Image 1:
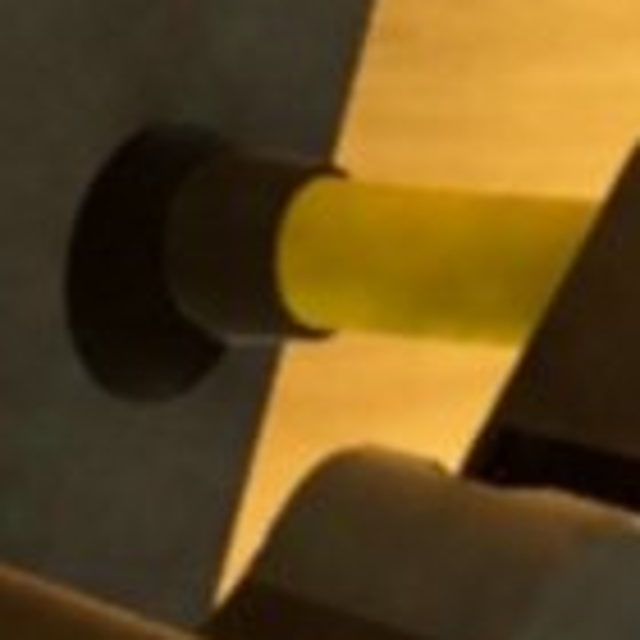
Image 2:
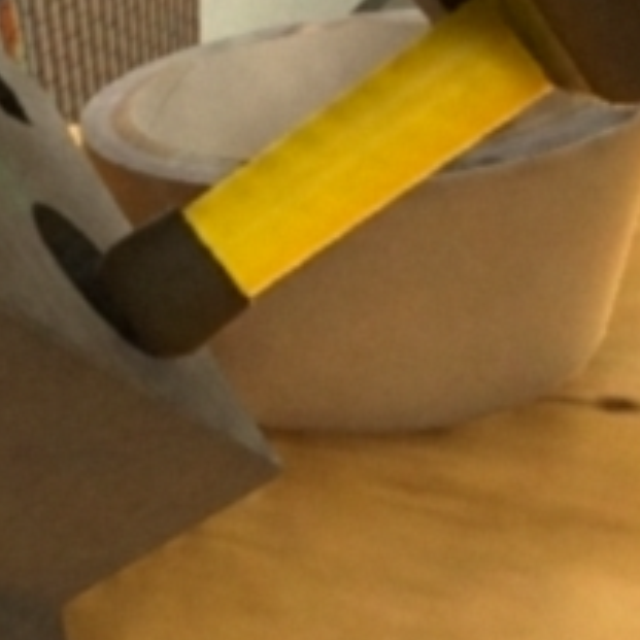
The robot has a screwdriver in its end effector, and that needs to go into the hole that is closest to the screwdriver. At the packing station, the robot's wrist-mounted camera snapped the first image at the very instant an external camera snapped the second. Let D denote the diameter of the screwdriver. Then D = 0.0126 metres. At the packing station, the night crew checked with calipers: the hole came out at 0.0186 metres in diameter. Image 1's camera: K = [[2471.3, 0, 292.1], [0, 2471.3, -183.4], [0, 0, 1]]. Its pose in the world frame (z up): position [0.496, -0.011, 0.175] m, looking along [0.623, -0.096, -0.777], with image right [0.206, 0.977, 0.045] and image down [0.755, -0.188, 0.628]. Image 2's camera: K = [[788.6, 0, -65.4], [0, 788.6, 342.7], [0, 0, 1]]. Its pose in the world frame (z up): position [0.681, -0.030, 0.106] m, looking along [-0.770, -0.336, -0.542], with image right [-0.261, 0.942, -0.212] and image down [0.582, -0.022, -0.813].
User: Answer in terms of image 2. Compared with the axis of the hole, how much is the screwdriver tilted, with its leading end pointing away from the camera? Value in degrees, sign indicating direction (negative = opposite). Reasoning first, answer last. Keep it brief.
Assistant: If it were straight, the screwdriver would be seen about 78° from end-on
It's seen about 82° from end-on
Its back end leans 82 - 78 = 4° away from the camera, so its leading end points towards the camera
=> -4
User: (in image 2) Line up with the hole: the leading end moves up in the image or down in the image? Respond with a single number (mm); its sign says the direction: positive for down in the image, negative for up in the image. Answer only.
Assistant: -4.5
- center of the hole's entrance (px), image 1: [166, 261]
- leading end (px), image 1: [218, 243]
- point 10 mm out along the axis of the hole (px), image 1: [283, 286]
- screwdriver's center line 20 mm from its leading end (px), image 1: [465, 265]
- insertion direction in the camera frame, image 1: [-0.77, -0.04, 0.64]
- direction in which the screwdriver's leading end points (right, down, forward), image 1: [-0.78, 0.04, 0.63]
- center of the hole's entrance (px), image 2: [98, 278]
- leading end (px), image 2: [132, 313]
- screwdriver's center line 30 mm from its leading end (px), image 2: [444, 91]
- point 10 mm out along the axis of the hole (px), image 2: [185, 208]
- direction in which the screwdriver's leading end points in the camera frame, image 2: [-0.74, 0.58, 0.34]
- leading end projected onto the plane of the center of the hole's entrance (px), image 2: [127, 316]
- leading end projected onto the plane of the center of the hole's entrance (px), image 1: [212, 241]
